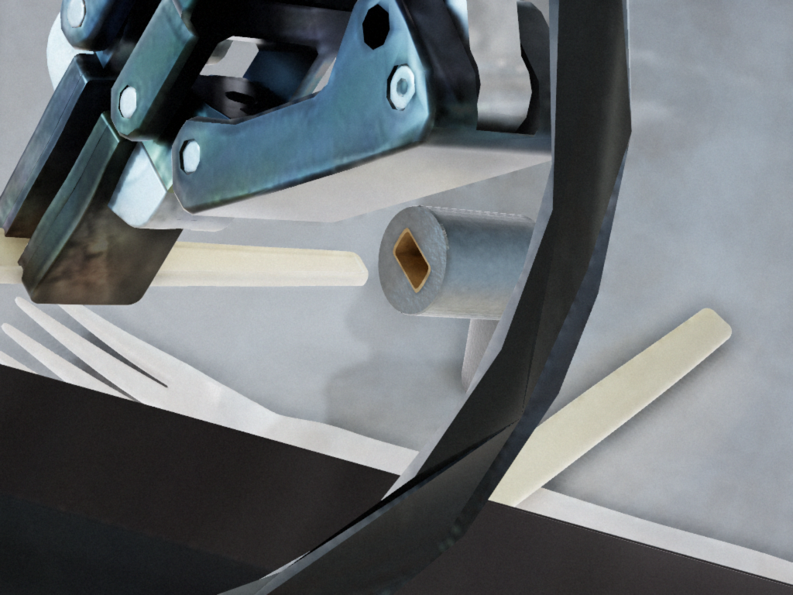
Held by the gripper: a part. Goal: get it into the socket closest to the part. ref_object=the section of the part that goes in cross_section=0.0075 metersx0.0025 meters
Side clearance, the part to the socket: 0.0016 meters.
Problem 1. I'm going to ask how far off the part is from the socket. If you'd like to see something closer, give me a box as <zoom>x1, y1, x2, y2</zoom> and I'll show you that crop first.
<zoom>220, 150, 530, 460</zoom>
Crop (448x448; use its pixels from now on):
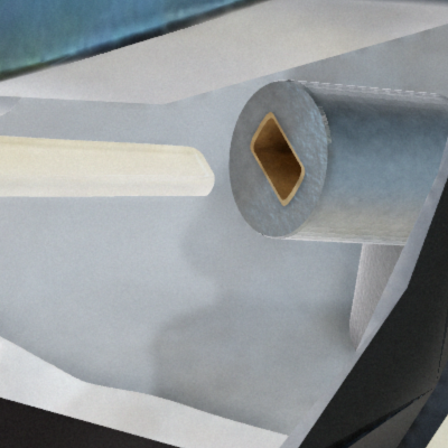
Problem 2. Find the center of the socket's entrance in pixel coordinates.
(277, 158)
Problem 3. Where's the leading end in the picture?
(205, 171)
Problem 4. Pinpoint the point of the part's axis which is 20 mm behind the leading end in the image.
(80, 165)
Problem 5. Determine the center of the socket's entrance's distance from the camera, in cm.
43.2 cm
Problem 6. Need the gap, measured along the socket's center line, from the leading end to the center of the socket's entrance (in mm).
14
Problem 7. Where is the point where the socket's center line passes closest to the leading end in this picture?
(190, 152)
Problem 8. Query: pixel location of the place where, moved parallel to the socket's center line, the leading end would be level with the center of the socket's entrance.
(291, 177)
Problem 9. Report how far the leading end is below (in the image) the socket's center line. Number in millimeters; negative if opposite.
2
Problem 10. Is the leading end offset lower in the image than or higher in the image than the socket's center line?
Lower
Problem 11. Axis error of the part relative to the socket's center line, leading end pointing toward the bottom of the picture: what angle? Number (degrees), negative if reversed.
-1
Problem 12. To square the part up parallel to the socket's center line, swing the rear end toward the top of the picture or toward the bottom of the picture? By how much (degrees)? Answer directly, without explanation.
1° up
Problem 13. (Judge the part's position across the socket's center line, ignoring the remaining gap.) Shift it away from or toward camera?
Away
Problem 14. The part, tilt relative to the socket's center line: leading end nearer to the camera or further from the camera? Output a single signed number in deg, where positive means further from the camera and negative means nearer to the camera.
2
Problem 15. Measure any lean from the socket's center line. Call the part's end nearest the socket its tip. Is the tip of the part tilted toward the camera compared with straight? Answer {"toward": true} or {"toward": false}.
{"toward": false}
